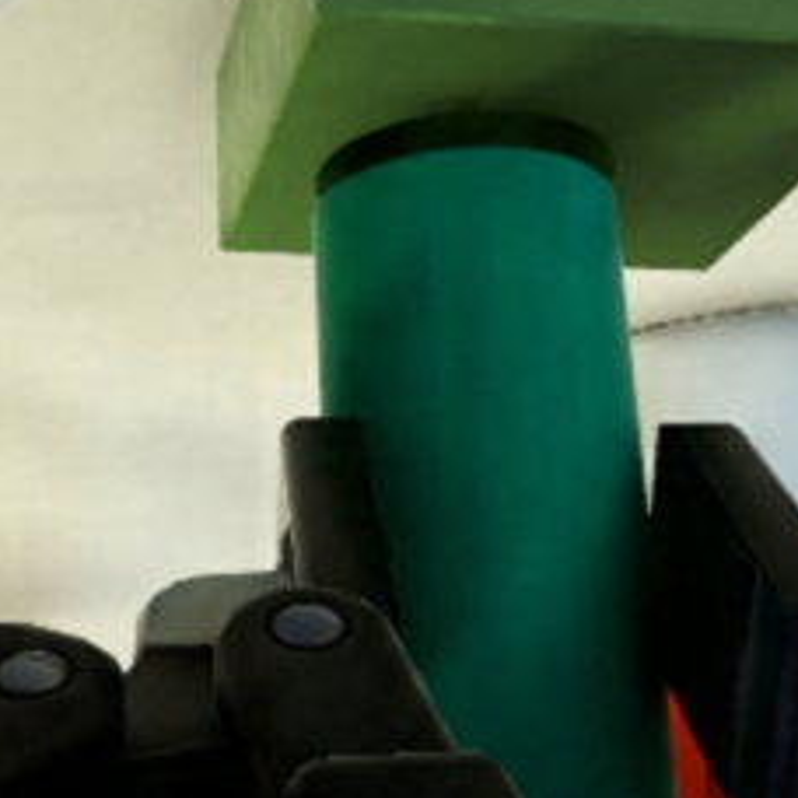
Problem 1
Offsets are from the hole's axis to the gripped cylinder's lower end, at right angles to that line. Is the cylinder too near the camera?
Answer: Yes
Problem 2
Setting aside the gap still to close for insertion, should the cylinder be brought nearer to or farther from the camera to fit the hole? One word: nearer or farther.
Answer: farther
